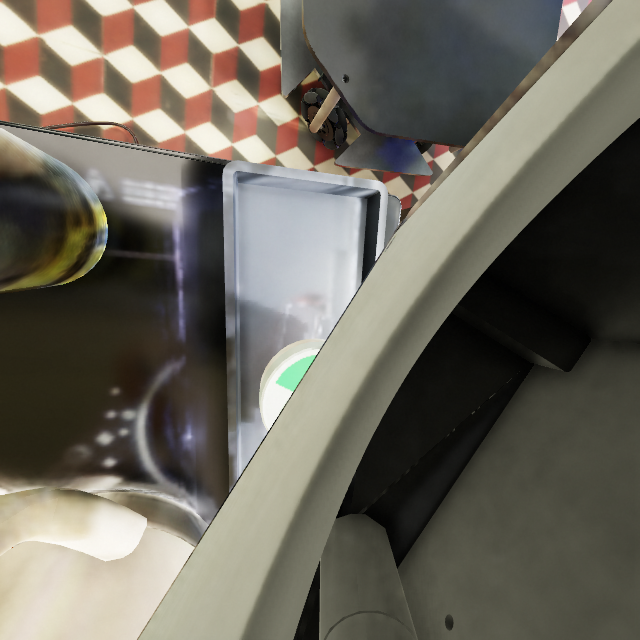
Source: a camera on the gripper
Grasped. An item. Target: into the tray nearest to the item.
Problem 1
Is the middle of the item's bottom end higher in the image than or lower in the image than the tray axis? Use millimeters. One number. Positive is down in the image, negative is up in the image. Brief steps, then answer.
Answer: Leading end at x=310, y=386, tray at x=305, y=380
Gap along the axis ≈ 17.3 mm
Pushed straight in, it lands at x=303, y=374
Its miss has a component of 5.6 px up in the image
Scale that way ≈ 1.45 px/mm
Offset = 5.6 / 1.45 = 3.9 mm
Final answer: -3.9
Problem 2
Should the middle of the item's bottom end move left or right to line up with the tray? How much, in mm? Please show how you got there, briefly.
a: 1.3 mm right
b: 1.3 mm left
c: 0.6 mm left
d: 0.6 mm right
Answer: Leading end at x=310, y=386, tray at x=305, y=380
Gap along the axis ≈ 17.3 mm
Pushed straight in, it lands at x=303, y=374
Its miss has a component of 2.0 px left
Scale that way ≈ 1.52 px/mm
Offset = 2.0 / 1.52 = 1.3 mm
Final answer: a
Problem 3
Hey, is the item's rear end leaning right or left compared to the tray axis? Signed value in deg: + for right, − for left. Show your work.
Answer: Leading end at x=310, y=386
10 mm back along its center line: x=314, y=394
If it were straight, that would be at x=315, y=394
The difference has a component of 0.4 px left
At about 1.76 px/mm, that's 0.4 / 1.76 = 0.2 mm
Its rear end leans asin(0.2 / 10) = 1° that way, so its leading end points right
Final answer: -1
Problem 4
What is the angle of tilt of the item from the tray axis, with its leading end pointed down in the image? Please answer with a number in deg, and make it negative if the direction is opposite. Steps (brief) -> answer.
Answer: Leading end at x=310, y=386
10 mm back along its center line: x=314, y=394
If it were straight, that would be at x=315, y=394
The difference has a component of 0.2 px down in the image
At about 1.67 px/mm, that's 0.2 / 1.67 = 0.1 mm
Its rear end leans asin(0.1 / 10) = 1° that way, so its leading end points up in the image
Final answer: -1
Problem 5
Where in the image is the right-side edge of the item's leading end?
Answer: x=356, y=380
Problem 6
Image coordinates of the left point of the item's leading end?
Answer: x=259, y=392
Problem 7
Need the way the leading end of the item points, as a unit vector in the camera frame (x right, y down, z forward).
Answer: [-0.28, -0.22, 0.94]
